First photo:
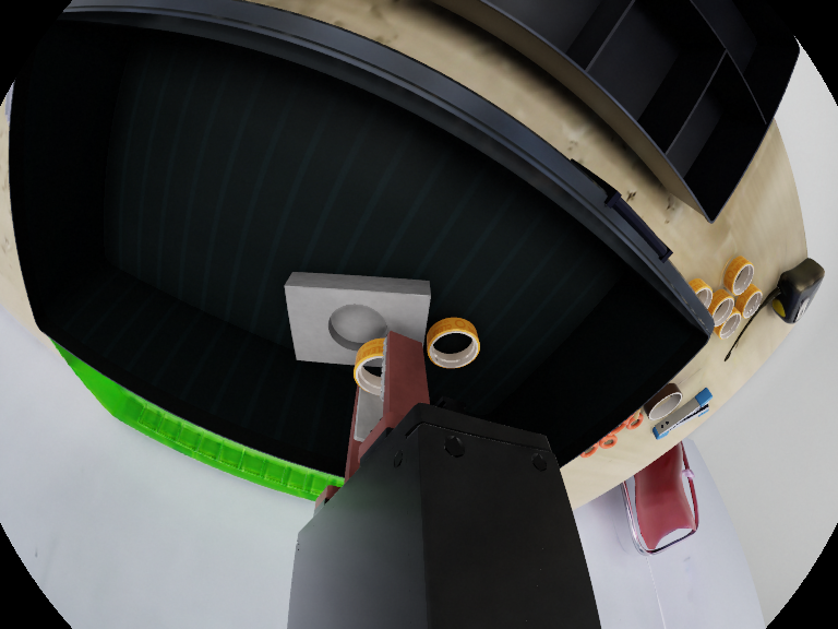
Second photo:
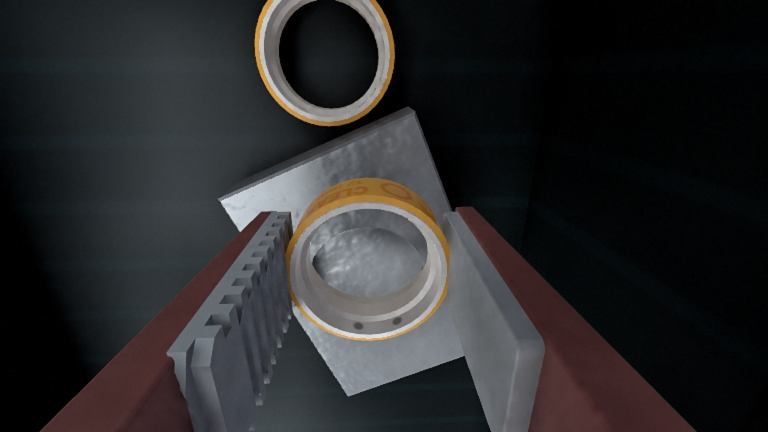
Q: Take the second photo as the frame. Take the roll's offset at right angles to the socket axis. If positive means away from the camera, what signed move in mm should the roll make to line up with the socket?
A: +20.1 mm

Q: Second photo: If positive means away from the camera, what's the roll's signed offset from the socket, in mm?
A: -20.1 mm
